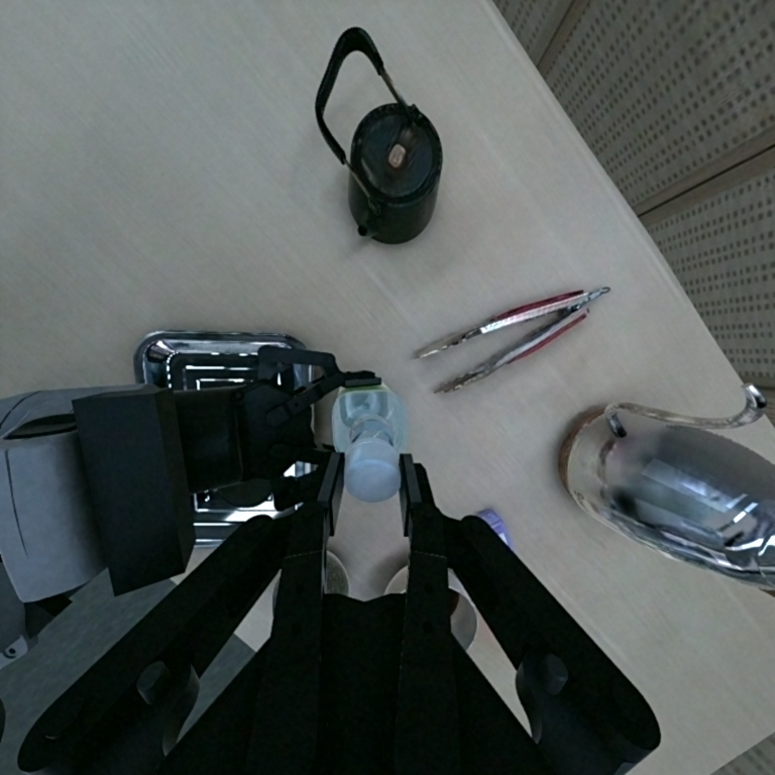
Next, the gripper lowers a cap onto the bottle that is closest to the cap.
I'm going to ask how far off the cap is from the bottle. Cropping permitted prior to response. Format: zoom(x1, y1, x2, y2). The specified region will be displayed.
zoom(320, 410, 430, 520)
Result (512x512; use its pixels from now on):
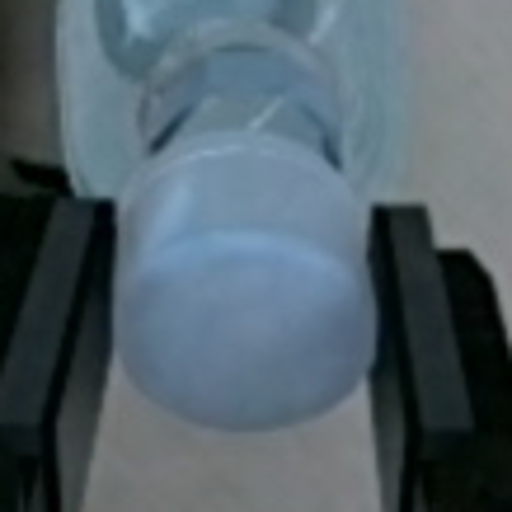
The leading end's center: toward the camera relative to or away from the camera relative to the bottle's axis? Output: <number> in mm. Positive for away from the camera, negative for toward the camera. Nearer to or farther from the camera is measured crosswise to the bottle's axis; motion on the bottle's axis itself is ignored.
5
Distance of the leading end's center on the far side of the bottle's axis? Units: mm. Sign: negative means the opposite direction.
5
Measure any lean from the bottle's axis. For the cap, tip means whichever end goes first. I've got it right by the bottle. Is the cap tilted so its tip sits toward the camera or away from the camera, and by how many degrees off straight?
Tip toward the camera, 17.1°
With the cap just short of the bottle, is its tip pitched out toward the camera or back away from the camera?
Out toward the camera
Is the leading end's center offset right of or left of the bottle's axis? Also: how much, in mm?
1 mm left
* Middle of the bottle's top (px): (246, 176)
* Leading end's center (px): (238, 226)
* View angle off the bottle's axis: 22.0°
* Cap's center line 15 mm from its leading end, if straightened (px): (236, 280)
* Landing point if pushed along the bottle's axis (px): (239, 209)
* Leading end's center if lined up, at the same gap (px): (246, 192)
